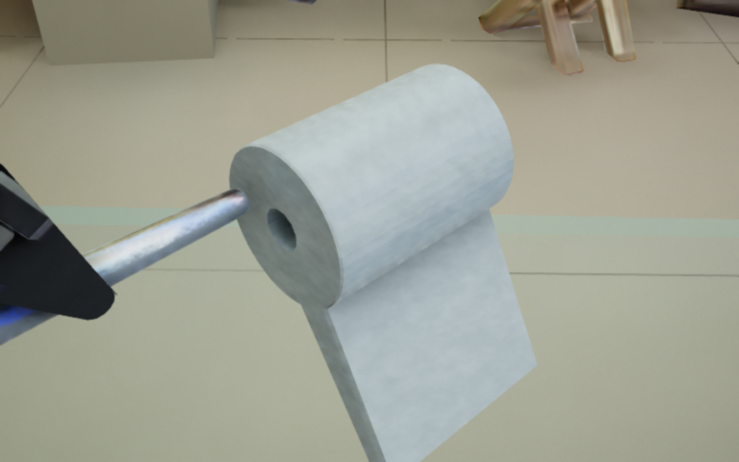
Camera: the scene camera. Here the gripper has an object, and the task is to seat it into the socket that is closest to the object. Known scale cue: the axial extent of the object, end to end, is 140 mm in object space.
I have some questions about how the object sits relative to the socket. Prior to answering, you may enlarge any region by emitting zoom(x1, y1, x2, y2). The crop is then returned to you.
zoom(120, 90, 320, 290)
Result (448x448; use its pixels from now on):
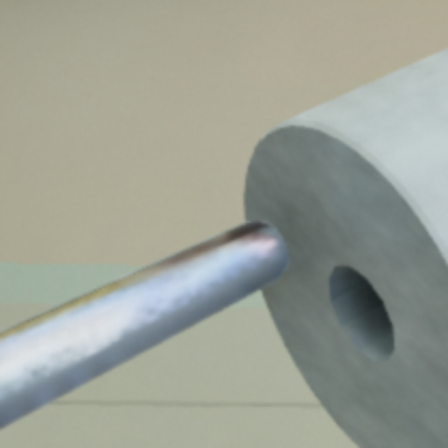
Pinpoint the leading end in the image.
(277, 243)
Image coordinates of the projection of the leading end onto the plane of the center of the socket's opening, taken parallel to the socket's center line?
(319, 222)
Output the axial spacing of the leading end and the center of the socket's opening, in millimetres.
5.6
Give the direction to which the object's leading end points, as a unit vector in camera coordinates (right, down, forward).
[0.73, -0.42, 0.54]
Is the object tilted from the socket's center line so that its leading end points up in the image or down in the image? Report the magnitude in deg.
0°
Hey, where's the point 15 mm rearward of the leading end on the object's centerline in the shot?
(157, 302)
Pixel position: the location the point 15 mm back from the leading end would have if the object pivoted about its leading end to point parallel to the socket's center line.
(157, 301)
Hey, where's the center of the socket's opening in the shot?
(361, 313)
